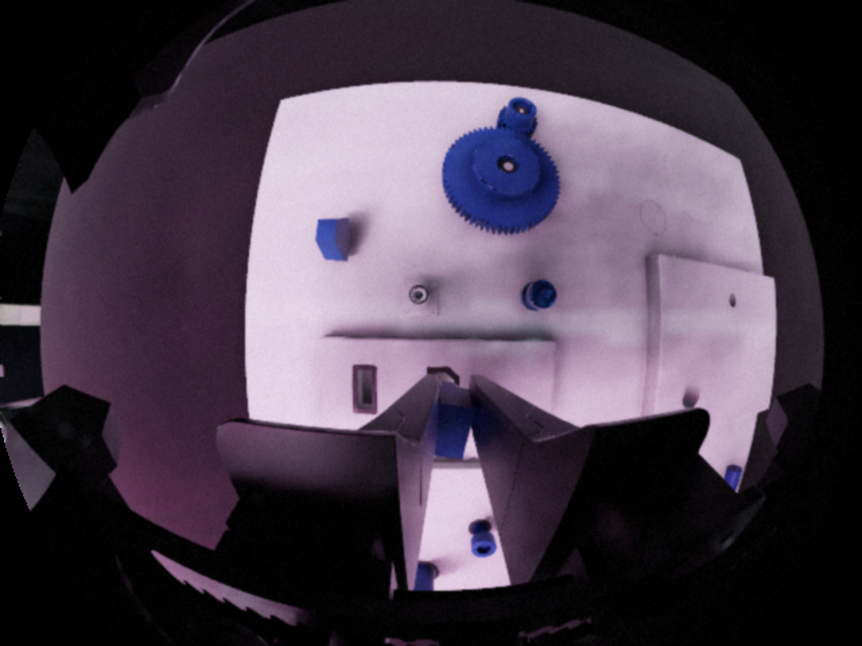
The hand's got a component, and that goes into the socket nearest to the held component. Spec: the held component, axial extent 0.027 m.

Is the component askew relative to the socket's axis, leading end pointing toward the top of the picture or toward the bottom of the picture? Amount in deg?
up, 11 deg
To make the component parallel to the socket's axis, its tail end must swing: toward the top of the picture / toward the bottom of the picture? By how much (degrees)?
up, 11 deg
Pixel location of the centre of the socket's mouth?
(442, 391)
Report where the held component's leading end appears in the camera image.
(447, 400)
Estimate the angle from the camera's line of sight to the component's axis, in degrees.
25 deg
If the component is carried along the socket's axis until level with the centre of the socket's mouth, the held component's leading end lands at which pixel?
(446, 392)
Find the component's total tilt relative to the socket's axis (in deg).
11 deg
